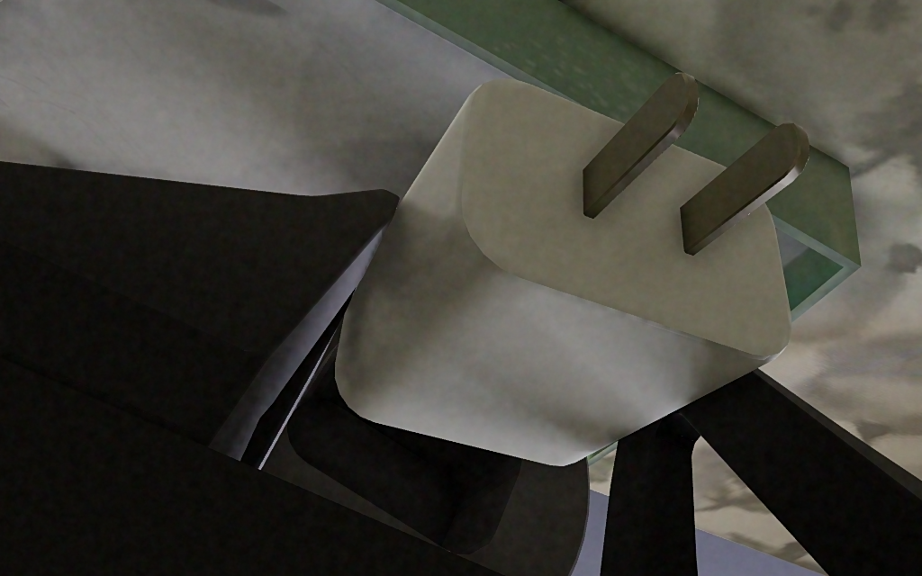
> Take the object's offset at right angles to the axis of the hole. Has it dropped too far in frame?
No
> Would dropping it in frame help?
Yes
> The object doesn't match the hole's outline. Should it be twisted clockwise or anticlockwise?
clockwise
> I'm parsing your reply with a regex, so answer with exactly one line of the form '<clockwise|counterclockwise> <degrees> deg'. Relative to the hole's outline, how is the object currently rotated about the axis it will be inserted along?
counterclockwise 20.6 deg
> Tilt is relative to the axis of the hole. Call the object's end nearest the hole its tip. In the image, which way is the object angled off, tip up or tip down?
Tip up
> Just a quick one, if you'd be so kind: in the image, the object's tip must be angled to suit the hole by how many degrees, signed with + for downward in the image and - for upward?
+2.5°
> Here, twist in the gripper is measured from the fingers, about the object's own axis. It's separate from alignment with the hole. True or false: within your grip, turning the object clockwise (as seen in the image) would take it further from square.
False
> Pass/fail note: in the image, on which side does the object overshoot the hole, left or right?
Left
